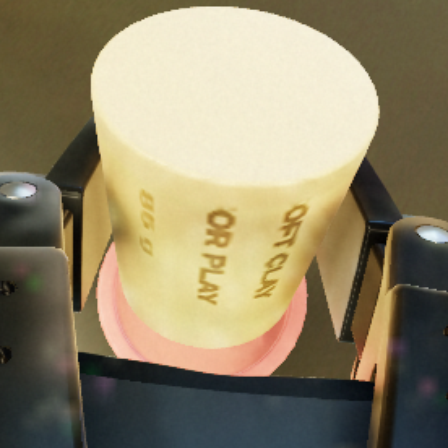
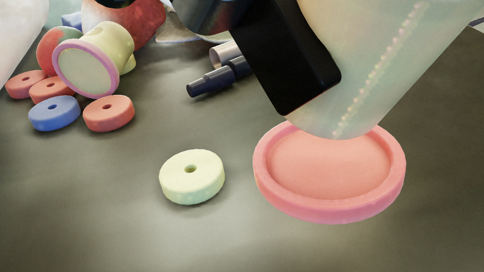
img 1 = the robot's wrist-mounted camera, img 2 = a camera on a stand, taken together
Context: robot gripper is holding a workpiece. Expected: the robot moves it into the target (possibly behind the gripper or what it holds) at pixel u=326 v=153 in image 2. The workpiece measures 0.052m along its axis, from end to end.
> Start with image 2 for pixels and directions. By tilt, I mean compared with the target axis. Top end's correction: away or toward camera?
away
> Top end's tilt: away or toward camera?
toward
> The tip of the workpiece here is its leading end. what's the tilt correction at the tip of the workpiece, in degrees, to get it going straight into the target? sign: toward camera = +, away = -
+16°
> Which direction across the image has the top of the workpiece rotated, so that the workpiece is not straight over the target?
Right
